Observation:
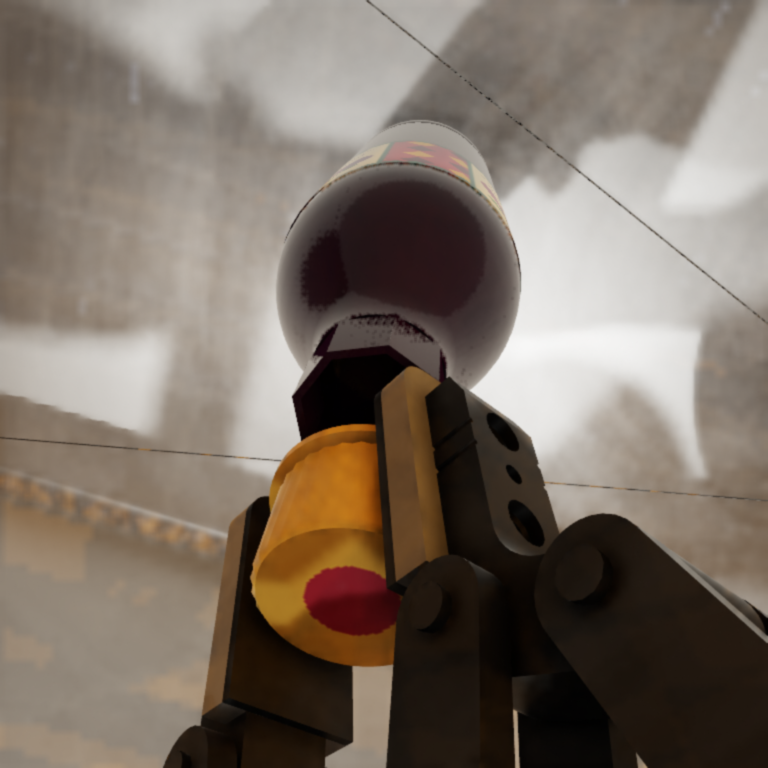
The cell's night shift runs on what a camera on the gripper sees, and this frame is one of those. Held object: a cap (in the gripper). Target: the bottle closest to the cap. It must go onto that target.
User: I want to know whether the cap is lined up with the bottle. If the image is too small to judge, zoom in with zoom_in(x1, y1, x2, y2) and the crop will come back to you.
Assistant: zoom_in(190, 210, 640, 660)
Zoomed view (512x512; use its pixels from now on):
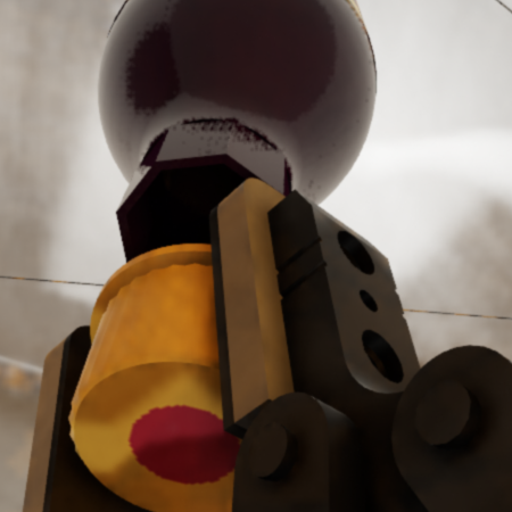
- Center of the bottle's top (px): [204, 236]
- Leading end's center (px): [206, 337]
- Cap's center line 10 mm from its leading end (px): [196, 388]
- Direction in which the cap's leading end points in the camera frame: [0.11, -0.53, 0.84]
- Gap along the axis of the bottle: 0.74 cm
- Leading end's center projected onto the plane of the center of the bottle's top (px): [210, 311]

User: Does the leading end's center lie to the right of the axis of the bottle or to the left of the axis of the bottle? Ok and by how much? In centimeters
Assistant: 0.30 cm right

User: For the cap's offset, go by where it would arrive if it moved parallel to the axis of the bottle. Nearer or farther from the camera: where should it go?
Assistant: nearer

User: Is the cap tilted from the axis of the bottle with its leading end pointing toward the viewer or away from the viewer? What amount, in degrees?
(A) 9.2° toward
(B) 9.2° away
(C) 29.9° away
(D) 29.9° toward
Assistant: A

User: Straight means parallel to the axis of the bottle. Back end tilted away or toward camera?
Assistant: away
